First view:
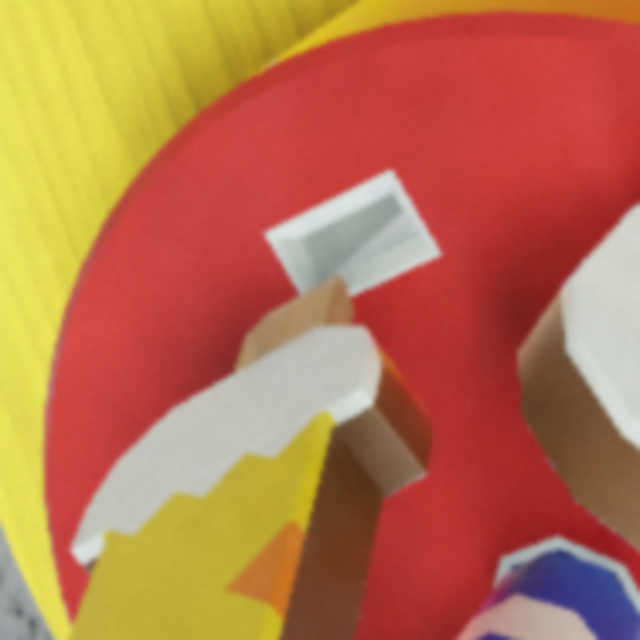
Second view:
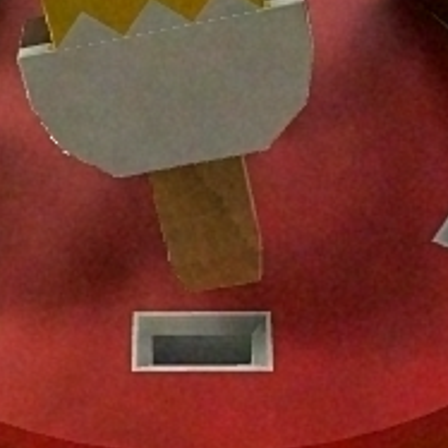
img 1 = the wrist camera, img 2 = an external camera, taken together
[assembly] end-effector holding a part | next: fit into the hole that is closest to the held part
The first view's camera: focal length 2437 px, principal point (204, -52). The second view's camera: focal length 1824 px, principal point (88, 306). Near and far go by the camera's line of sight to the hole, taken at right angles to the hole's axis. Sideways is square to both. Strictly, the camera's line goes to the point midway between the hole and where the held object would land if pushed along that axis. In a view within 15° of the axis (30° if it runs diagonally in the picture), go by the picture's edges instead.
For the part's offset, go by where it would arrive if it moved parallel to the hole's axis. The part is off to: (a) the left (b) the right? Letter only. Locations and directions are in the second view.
b
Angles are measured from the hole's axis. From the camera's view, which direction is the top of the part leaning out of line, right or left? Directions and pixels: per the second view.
Left
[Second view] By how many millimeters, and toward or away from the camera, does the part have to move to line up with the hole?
1.6 mm toward the camera.
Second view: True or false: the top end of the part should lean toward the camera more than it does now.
True
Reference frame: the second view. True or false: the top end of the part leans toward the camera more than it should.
False
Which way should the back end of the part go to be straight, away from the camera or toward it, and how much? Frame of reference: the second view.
Toward the camera, 13 degrees.
